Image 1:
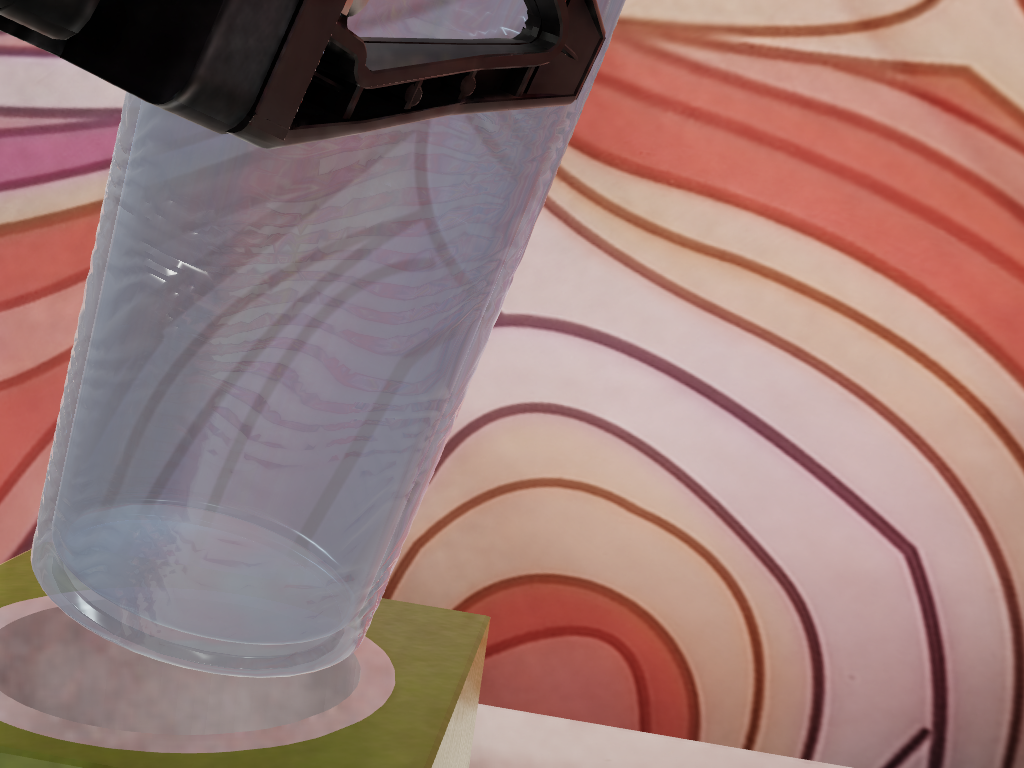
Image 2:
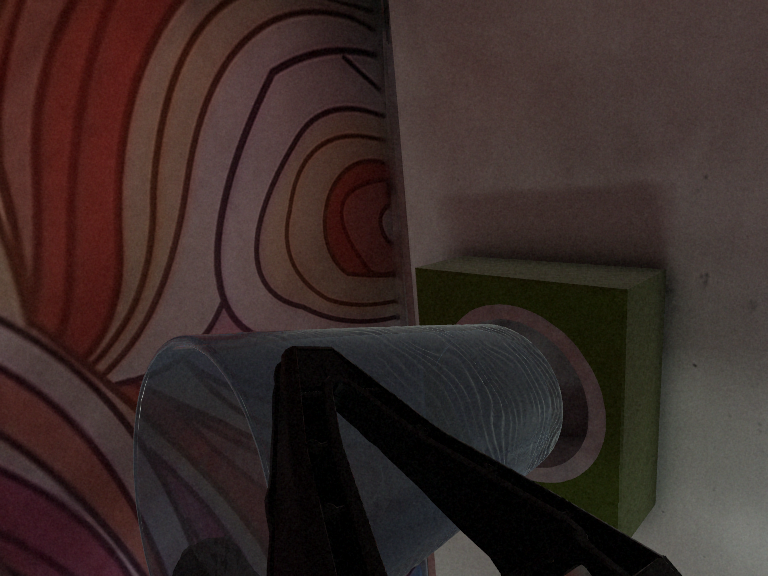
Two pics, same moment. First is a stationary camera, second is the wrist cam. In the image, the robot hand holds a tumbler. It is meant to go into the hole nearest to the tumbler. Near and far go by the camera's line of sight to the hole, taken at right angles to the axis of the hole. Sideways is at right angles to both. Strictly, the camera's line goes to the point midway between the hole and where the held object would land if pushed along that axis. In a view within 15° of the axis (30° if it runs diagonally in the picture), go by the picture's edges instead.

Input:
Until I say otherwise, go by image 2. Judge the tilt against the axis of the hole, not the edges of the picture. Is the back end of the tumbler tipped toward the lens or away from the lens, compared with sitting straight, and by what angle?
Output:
Toward the lens, 11.1°
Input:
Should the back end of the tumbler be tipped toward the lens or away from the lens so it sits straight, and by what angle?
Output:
Away from the lens, 11.1°
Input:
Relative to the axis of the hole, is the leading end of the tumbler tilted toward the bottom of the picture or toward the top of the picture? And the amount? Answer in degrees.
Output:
Down, 5.7°
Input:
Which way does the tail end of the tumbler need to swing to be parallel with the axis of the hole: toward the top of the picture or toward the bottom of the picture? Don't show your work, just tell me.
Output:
Down
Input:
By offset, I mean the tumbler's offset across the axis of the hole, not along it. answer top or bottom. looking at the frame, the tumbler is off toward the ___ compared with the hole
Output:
top
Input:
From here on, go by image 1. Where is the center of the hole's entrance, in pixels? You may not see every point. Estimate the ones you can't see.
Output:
(178, 656)
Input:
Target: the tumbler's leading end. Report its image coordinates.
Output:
(204, 590)
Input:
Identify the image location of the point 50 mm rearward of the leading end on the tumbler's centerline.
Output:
(274, 360)
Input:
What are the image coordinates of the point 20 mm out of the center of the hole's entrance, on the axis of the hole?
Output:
(189, 560)
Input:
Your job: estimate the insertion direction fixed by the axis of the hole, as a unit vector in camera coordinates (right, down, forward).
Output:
[-0.14, 0.98, 0.12]
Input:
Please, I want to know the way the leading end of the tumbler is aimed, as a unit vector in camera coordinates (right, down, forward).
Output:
[-0.32, 0.92, 0.21]
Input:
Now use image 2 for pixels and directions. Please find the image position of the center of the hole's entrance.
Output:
(512, 393)
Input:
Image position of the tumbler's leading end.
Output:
(492, 396)
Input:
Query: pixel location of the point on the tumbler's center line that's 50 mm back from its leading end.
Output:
(424, 421)
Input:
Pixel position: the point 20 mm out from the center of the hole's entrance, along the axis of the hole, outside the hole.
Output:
(487, 409)
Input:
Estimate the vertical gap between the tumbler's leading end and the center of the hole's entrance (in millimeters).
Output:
14.0 mm
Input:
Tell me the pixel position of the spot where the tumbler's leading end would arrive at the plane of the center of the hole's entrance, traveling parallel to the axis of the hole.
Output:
(509, 386)
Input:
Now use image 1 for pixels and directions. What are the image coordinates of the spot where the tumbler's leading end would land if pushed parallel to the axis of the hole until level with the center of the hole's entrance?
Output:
(196, 656)
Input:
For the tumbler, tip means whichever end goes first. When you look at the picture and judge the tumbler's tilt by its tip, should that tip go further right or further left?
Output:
The tip should go further right.
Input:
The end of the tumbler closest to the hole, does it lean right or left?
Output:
It leans left.
